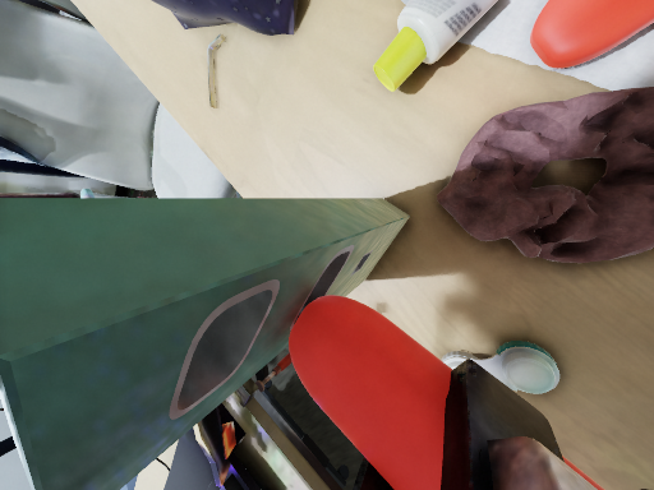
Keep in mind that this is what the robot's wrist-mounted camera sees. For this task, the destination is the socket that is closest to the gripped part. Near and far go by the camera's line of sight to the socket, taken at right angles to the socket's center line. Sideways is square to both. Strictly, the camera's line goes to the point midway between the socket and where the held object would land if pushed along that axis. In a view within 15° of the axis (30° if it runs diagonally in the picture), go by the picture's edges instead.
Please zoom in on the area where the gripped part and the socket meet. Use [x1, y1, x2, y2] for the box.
[80, 130, 440, 490]
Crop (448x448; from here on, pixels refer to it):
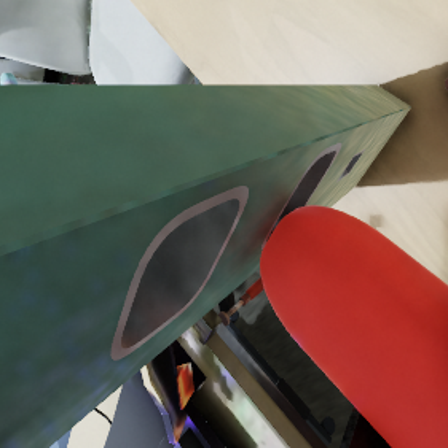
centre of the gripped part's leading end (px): x=276, y=231
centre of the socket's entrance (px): x=301, y=198
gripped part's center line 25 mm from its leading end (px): x=343, y=294
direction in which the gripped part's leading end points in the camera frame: [-0.76, -0.58, 0.30]
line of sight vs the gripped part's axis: 79 degrees
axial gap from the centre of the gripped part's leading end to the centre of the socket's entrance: 2.5 mm
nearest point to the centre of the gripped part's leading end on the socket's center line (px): x=306, y=203
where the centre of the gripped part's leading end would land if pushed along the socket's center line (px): x=270, y=225

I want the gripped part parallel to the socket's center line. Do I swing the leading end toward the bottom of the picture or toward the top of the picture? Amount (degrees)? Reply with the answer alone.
1 degree up

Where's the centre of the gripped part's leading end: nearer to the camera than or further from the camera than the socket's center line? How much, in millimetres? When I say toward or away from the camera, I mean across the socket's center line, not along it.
Unclear from this view: probably between 12.0 mm nearer and 2.0 mm nearer. I'd look again from closer, or from another side.

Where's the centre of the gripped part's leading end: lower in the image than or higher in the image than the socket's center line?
lower

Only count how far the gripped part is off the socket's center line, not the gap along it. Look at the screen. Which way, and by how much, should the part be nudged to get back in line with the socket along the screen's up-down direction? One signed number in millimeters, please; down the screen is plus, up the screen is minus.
-12.6 mm
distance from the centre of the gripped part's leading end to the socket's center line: 14.2 mm
